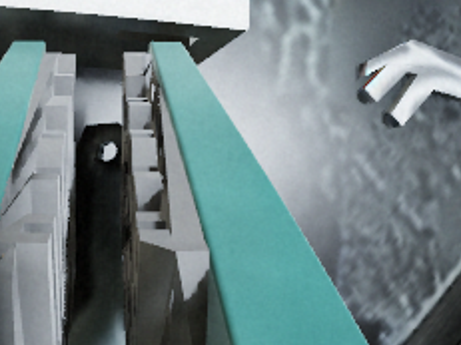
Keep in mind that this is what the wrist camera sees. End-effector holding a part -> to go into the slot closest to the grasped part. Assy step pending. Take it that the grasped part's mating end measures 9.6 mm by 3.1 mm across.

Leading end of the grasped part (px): (110, 123)
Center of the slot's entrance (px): (155, 38)
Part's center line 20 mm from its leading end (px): (100, 263)
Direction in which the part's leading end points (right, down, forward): [0.07, -0.99, 0.13]
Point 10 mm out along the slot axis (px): (152, 106)
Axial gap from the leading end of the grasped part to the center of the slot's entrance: 12.7 mm
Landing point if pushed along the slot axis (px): (115, 36)

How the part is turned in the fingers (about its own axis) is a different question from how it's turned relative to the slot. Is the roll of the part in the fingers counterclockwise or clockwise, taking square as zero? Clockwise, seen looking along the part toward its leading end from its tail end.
Counterclockwise

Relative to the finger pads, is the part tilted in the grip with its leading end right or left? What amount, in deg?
4° right

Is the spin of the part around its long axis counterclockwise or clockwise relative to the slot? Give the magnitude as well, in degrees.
19° counterclockwise

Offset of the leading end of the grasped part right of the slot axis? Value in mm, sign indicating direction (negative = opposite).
-5.8

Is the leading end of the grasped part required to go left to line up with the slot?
No
